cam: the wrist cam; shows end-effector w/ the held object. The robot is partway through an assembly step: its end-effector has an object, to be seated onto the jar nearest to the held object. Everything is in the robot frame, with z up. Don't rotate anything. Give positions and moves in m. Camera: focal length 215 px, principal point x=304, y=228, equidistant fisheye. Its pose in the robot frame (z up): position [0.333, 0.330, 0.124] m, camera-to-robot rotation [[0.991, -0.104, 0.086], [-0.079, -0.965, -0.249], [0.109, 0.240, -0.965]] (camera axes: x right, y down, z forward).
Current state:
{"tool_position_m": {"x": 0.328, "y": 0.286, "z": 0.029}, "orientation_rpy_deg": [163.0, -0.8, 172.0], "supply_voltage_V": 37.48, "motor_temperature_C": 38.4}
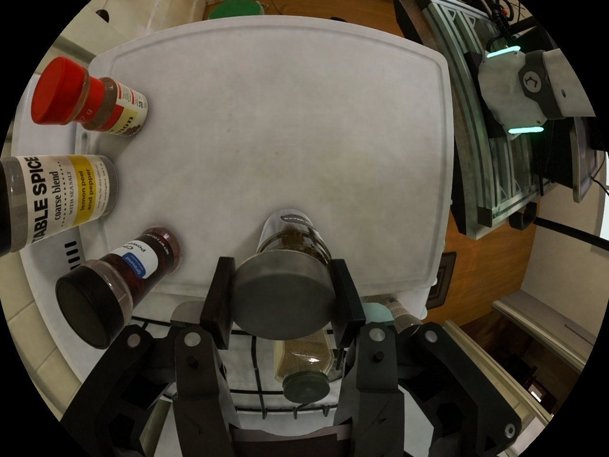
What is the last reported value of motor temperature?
38.4 C
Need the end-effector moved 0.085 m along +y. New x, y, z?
{"x": 0.328, "y": 0.371, "z": 0.029}
